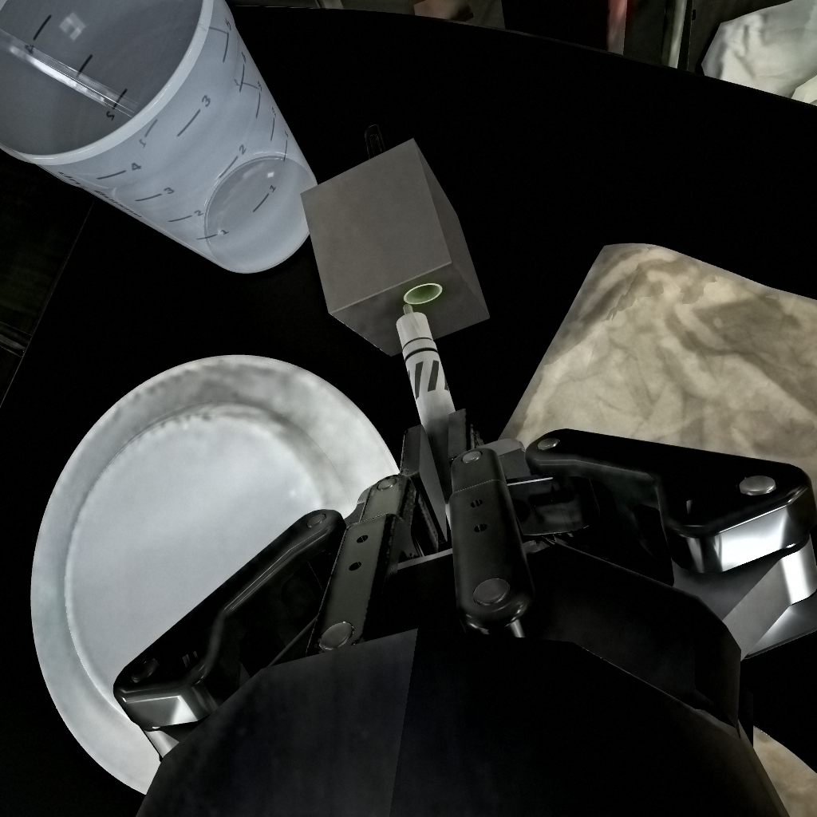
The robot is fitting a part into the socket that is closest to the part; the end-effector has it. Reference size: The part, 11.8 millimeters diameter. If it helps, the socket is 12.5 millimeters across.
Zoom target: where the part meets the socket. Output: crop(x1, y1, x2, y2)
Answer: crop(310, 250, 490, 430)
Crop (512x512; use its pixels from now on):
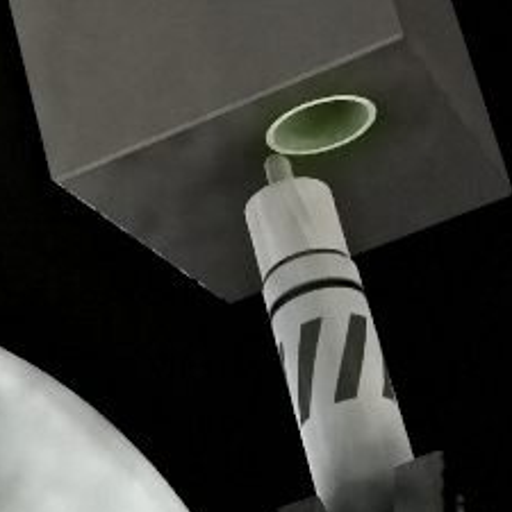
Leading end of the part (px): [274, 155]
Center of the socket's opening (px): [321, 126]
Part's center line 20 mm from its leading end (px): [312, 289]
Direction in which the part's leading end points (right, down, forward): [-0.23, -0.88, 0.41]
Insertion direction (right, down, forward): [-0.25, -0.93, 0.28]
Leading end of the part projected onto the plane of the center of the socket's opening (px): [270, 141]
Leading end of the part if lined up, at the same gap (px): [325, 140]
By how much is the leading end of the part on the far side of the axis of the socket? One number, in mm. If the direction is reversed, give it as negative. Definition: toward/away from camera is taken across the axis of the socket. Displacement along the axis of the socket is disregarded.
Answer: 0.0
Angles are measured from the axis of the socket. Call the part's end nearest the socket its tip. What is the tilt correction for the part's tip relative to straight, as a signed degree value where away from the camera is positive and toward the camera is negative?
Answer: -8°
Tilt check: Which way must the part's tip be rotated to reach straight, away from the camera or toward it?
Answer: The tip must be rotated 8° toward the camera.
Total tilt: 8°
